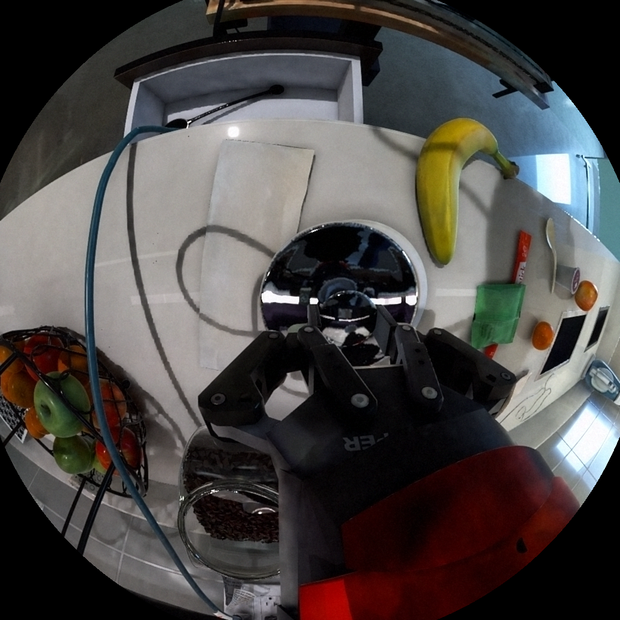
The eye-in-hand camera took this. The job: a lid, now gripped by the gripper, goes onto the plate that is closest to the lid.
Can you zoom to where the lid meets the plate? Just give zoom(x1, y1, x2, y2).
zoom(170, 90, 490, 410)
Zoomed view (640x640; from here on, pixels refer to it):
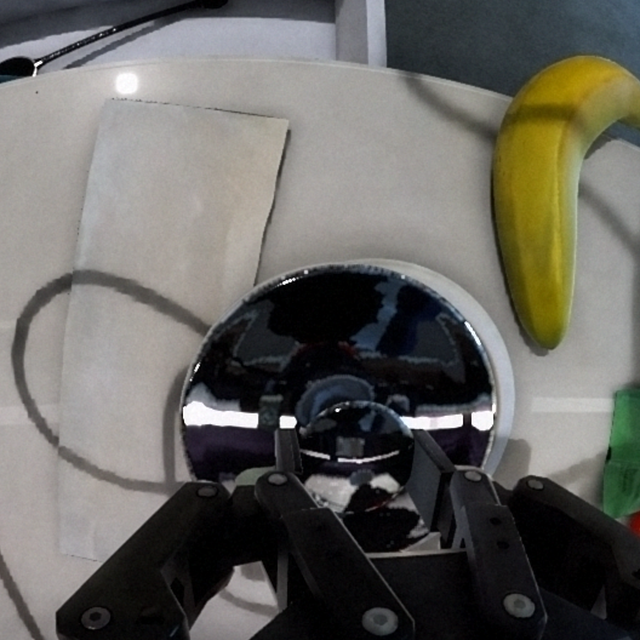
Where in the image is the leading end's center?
(339, 418)
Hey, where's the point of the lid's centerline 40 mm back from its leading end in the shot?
(355, 458)
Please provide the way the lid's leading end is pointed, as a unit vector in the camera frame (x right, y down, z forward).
[-0.02, -0.39, 0.92]
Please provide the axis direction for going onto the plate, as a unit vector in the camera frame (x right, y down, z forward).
[-0.11, -0.38, 0.92]
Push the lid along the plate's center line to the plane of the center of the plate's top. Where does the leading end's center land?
(335, 413)
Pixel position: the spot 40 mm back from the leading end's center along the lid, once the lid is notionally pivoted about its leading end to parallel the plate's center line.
(365, 457)
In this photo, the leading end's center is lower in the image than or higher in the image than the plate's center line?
Higher
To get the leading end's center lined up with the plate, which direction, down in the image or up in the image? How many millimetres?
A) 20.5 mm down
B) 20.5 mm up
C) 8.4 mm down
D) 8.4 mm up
C
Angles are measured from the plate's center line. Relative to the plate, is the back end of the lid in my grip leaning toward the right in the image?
No
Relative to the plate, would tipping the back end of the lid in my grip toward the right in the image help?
Yes
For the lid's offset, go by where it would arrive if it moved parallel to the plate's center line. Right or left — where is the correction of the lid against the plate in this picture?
Right
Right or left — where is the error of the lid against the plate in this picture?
Left
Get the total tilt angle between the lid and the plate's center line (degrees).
5 deg
